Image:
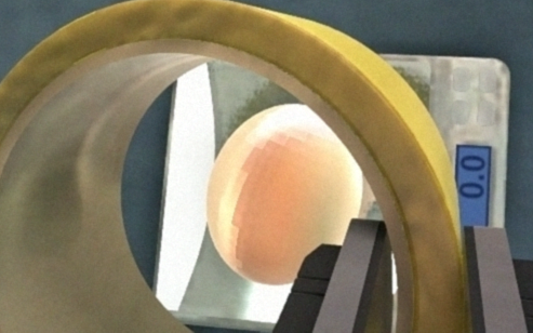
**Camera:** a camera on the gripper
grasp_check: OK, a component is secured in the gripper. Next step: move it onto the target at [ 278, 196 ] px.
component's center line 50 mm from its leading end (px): x=175, y=271
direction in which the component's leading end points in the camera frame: [0.29, -0.03, 0.96]
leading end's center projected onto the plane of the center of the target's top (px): x=263, y=201
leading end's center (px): x=256, y=206

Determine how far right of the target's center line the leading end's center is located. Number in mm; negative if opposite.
-4.5

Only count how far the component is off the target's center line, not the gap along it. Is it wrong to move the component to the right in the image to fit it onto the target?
No

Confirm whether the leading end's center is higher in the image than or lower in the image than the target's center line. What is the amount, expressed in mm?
lower, 1.4 mm

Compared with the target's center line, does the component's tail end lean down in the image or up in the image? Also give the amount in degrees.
down, 8°

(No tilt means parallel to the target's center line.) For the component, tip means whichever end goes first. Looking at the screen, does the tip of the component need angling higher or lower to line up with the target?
Lower

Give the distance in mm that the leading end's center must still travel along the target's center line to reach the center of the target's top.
Hard to tell from nearly end-on: roughly 9 to 28 mm. A look from the side would help.

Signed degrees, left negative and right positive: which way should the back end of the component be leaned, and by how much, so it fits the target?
+11°
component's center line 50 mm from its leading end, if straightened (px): x=223, y=233
